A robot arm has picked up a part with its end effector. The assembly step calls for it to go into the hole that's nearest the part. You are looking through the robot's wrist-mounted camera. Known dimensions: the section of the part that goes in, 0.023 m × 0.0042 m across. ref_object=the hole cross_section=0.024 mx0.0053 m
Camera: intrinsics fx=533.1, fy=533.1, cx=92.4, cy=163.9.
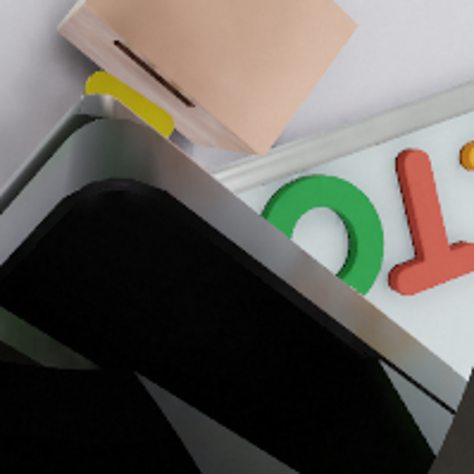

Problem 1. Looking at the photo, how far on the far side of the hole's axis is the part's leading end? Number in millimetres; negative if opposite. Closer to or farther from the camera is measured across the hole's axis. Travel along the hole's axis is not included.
+2.0

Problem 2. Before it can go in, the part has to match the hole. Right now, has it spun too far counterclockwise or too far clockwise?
counterclockwise

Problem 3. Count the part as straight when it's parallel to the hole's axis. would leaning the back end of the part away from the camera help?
yes

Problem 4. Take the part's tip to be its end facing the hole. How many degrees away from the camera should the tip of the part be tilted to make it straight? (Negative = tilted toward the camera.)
-11°

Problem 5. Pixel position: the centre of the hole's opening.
(154, 74)

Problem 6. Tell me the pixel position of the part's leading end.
(138, 94)

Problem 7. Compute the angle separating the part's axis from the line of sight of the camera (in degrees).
67 degrees

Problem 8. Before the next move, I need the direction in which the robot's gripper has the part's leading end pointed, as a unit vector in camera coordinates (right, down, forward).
[0.52, -0.82, 0.23]

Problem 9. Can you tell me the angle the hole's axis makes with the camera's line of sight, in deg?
76 degrees

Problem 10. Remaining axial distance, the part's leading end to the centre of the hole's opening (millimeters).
5.4 mm

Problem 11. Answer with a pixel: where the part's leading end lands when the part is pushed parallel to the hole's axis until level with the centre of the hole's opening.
(152, 75)
